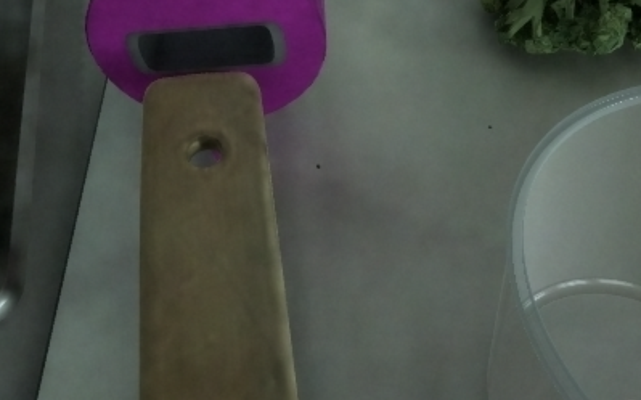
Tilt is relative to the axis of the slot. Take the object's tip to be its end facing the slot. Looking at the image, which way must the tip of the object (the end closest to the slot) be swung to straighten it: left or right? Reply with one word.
right

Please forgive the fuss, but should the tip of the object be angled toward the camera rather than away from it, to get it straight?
No

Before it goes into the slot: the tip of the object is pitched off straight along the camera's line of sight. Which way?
Toward the lens

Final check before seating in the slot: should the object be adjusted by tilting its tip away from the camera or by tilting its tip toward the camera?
It should be adjusted by tilting its tip 6° away from the camera.

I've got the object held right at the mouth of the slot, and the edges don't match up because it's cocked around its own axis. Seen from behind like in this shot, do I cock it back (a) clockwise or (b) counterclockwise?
b

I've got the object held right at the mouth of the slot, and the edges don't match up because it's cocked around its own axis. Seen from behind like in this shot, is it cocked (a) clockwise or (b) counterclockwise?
a
